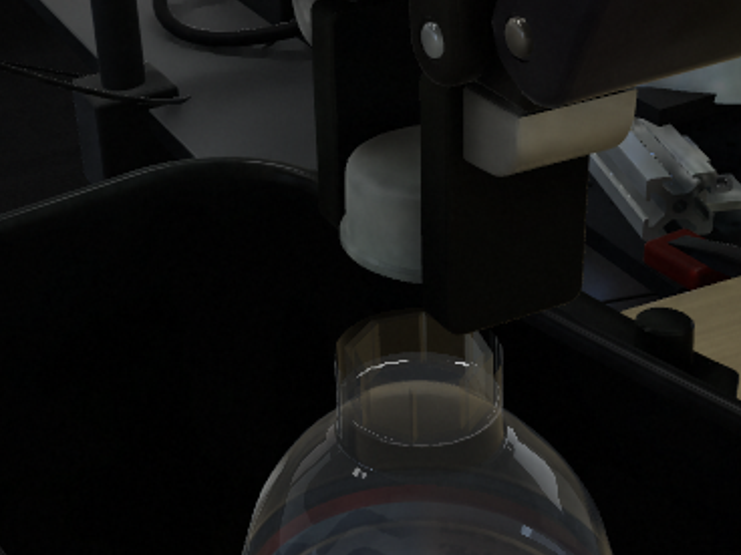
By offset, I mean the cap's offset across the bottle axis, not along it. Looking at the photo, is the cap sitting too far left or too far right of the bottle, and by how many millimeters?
Too far right, 3.7 mm
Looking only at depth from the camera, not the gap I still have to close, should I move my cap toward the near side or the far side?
Toward the near side.
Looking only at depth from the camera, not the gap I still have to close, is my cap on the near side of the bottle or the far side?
It's on the far side.
